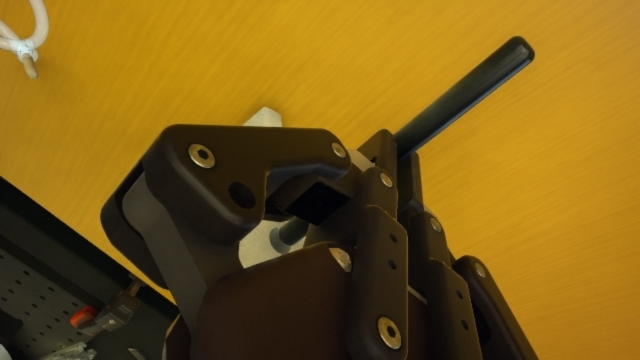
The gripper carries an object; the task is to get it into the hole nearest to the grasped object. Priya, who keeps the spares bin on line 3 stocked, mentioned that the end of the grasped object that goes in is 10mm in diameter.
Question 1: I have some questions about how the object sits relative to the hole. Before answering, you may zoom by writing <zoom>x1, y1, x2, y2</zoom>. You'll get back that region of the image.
<zoom>240, 200, 340, 300</zoom>
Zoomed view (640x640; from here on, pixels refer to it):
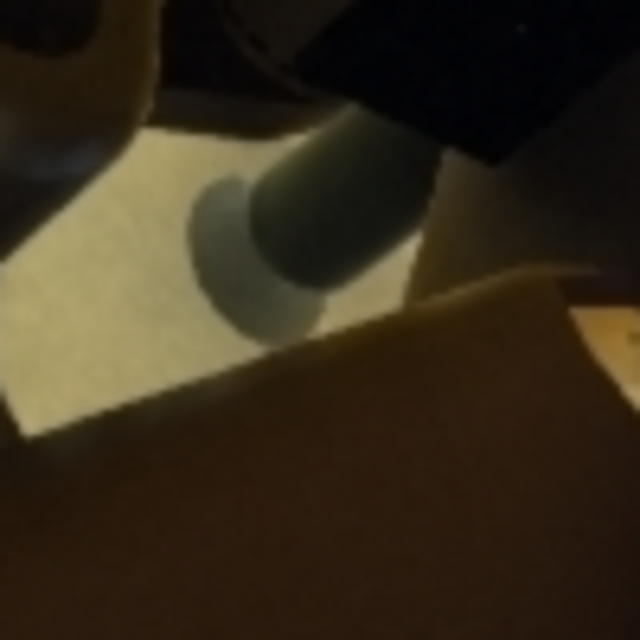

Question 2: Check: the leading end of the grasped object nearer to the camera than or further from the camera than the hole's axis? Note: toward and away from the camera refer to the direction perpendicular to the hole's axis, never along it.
nearer

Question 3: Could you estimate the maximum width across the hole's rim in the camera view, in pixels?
182

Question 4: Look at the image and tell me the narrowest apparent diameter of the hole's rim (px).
124

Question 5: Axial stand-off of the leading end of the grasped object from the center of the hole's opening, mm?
5.5 mm

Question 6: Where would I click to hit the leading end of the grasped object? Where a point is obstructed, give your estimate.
x=284, y=246

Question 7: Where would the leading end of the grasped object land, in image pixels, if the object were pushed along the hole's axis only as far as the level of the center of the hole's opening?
x=234, y=274

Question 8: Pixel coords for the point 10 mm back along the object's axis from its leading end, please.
x=374, y=175

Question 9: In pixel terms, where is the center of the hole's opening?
x=258, y=259

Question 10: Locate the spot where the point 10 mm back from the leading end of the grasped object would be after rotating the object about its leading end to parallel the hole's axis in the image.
x=379, y=193

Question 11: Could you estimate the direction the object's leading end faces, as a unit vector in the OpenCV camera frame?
[-0.65, 0.55, 0.51]
